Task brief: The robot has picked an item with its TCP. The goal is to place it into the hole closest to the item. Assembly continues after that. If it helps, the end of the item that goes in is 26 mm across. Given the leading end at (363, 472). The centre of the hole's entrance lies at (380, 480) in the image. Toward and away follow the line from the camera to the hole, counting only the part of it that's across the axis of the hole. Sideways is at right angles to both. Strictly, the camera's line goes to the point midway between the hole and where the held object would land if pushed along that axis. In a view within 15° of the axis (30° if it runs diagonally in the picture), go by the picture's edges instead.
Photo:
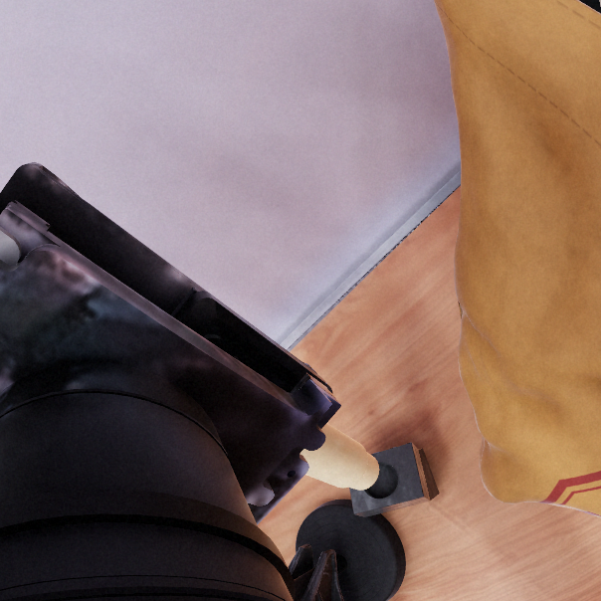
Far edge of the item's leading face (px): (350, 464)
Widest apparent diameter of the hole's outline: 37 px
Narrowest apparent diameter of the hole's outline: 35 px
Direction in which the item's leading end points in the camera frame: [0.61, 0.45, 0.66]
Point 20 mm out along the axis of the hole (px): (371, 475)
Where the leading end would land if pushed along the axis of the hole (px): (377, 479)
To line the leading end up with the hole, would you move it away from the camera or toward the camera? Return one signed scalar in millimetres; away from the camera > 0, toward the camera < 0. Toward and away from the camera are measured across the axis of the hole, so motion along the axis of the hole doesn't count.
-2
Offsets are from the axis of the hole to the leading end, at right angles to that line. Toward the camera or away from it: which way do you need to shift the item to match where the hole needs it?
Toward
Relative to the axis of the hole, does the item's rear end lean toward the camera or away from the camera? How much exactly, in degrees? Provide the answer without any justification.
13.2 deg away
